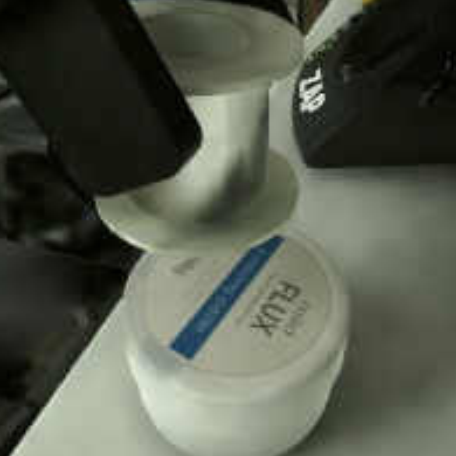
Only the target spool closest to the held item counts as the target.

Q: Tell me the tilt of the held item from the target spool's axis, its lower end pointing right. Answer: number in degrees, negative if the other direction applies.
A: -1
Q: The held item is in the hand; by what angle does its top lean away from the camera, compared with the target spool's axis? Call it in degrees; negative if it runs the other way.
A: -1
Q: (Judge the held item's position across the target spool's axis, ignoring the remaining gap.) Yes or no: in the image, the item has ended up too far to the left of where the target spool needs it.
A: Yes
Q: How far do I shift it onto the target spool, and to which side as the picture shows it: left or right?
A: 7.7 mm to the right
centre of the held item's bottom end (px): [198, 185]
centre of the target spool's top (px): [236, 287]
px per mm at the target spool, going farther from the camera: 3.0
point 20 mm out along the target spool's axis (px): [235, 224]
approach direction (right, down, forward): [-0.02, 0.83, 0.55]
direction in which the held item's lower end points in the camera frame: [-0.04, 0.83, 0.56]
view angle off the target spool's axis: 44 deg
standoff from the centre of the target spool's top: 30.2 mm
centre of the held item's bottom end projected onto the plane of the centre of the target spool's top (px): [205, 287]
